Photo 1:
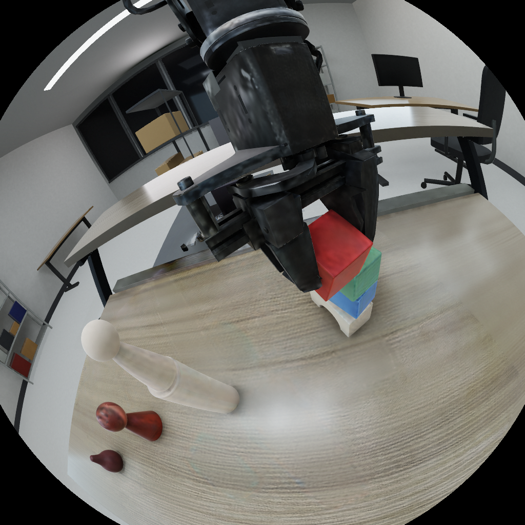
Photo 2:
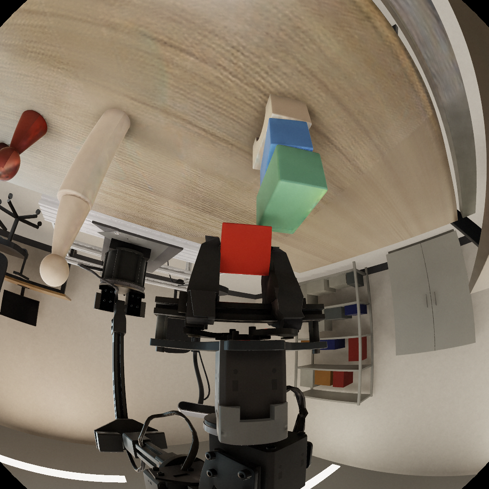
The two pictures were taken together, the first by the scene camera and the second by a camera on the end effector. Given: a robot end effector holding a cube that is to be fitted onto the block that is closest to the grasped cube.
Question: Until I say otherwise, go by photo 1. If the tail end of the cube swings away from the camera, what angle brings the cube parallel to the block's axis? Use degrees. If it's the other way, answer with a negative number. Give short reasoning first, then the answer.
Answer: If it were straight, the cube would be seen about 41° from end-on
It's seen about 30° from end-on
Its tail end leans 41 - 30 = 11° nearer to the camera, so its leading end points further from the camera
Answer: 11
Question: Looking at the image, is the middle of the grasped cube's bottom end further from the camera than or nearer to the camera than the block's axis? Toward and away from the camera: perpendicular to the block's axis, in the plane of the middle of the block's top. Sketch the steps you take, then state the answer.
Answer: Photo 1: leading end at x=327, y=269, block at x=337, y=243
Photo 2: leading end at x=244, y=228, block at x=287, y=213
Let g be the gap along the axis, d the offset away from photo 1's camera, and s the offset to the right in photo 1
s ≈ -8.6 mm
In photo 1 it looks -14.7 mm out along the axis: 0.73 g + 0.68 d + 0.03 s = -14.7
In photo 2 it looks 8.3 mm out along the axis: 0.86 g - 0.25 d + 0.45 s = 8.3
Solving: g = 6.1 mm, d = -27.8 mm
Answer: nearer
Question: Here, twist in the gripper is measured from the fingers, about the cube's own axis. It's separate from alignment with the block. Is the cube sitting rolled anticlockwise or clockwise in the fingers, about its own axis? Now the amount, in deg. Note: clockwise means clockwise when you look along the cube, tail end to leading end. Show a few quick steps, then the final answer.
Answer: Across its leading end, its midline runs from x=310, y=254 to x=345, y=286
Square in the fingers, that would run from x=311, y=253 to x=344, y=287
So it's rolled about 2° anticlockwise
Answer: 2 degrees anticlockwise
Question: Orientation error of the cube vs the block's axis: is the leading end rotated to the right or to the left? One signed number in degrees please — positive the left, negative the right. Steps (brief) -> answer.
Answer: Leading end at x=327, y=269
20 mm back along its center line: x=331, y=250
If it were straight, that would be at x=323, y=245
The difference has a component of 7.2 px to the right
At about 1.91 px/mm, that's 7.2 / 1.91 = 3.8 mm
Its tail end leans asin(3.8 / 20) = 11° that way, so its leading end points to the left
Answer: 11
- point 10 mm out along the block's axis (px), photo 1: x=336, y=232
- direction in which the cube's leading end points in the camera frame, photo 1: [0.16, 0.52, 0.84]
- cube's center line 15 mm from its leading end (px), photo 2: x=243, y=251
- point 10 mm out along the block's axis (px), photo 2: x=288, y=227
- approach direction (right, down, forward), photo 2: [0.03, -0.92, 0.39]
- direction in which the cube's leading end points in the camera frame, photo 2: [0.06, -0.99, 0.13]
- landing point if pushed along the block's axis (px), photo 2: x=245, y=220
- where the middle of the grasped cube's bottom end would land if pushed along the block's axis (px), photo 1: x=328, y=276
